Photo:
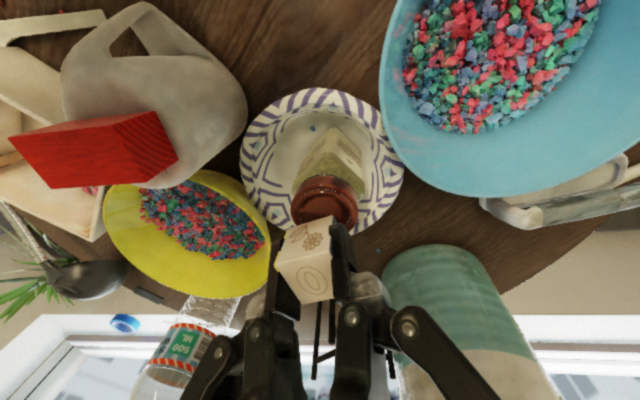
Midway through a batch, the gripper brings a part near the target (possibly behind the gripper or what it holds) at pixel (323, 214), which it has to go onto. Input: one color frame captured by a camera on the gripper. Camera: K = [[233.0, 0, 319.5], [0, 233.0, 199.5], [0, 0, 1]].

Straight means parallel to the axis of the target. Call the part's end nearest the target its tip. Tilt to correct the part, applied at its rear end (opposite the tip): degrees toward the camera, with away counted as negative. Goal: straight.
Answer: -4°
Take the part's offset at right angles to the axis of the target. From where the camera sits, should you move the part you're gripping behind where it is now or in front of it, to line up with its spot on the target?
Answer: In front
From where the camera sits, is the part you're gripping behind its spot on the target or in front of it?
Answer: Behind
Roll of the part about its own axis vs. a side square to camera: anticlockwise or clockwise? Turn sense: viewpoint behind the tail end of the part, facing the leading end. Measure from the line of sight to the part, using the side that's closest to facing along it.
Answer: Anticlockwise
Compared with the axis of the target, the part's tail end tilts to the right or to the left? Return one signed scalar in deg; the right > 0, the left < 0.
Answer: -1
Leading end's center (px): (319, 241)
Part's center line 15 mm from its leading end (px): (316, 258)
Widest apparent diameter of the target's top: 69 px
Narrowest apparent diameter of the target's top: 54 px
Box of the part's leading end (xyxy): [286, 213, 352, 264]
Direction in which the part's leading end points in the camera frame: [0.11, -0.49, 0.87]
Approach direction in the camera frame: [0.10, -0.55, 0.83]
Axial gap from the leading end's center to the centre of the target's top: 17.7 mm
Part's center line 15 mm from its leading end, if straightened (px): (317, 260)
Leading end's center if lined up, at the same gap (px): (321, 232)
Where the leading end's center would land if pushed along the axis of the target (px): (322, 222)
